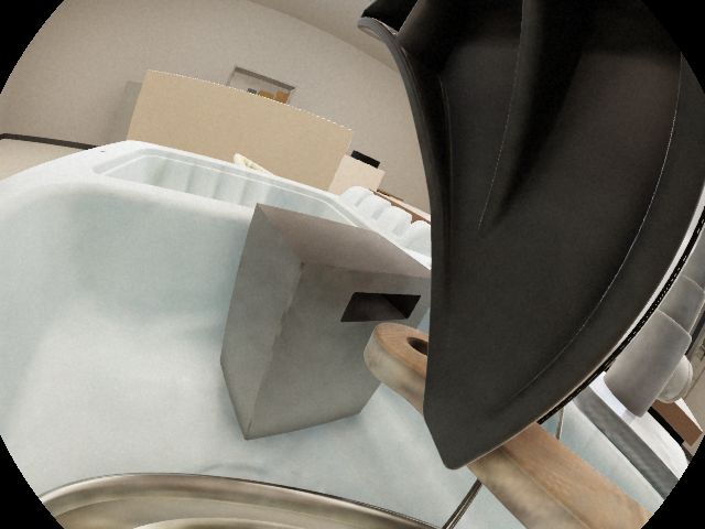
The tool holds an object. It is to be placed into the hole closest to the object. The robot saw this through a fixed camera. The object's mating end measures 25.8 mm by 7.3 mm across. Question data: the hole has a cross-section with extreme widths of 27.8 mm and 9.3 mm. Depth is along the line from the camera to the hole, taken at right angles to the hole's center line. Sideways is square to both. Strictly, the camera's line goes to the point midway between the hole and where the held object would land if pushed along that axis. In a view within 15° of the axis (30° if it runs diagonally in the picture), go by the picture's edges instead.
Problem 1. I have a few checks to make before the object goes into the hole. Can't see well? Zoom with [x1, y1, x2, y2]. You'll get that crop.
[270, 159, 640, 529]
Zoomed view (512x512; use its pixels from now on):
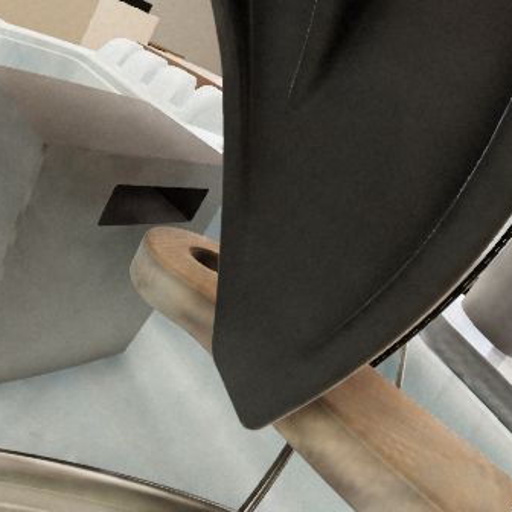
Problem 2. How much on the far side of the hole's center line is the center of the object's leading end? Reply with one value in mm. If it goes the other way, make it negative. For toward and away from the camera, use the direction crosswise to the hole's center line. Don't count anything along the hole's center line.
3.0
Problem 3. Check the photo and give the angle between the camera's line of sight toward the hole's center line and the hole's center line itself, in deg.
57°
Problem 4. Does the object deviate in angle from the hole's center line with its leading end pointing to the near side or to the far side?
Far side
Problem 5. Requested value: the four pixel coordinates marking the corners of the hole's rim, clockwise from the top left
(116, 184), (209, 188), (191, 221), (96, 226)
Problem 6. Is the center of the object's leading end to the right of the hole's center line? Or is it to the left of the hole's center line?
Left
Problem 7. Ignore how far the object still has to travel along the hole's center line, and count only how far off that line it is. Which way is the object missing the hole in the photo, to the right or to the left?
It's missing it to the left.
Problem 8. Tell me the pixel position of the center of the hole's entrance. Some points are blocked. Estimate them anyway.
(159, 205)
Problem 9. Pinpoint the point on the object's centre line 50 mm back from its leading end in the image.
(364, 428)
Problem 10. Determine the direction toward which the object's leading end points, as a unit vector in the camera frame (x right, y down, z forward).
[-0.38, -0.29, 0.88]
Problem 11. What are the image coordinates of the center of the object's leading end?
(168, 242)
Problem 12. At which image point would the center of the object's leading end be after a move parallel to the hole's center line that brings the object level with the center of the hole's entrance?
(151, 224)
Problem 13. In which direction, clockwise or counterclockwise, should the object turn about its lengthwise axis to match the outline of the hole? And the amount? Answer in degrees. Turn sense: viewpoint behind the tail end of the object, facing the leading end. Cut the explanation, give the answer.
Counterclockwise, 4°
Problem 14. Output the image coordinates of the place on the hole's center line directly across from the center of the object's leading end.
(177, 223)
